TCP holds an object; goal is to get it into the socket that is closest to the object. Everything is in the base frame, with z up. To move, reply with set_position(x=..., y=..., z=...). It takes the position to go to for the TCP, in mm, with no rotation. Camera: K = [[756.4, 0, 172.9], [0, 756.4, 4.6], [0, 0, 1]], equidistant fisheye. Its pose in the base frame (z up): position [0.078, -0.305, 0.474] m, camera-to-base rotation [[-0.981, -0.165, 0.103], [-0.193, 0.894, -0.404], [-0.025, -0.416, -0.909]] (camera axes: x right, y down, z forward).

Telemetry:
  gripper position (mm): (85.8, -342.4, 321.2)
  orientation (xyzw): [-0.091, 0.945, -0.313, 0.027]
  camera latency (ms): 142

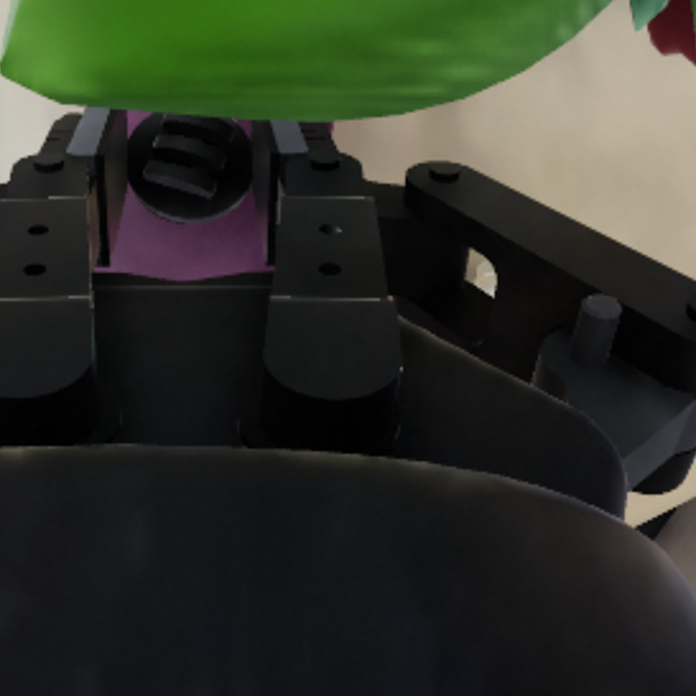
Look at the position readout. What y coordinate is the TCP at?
-342.4 mm
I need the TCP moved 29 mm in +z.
set_position(x=85.8, y=-342.4, z=350.2)
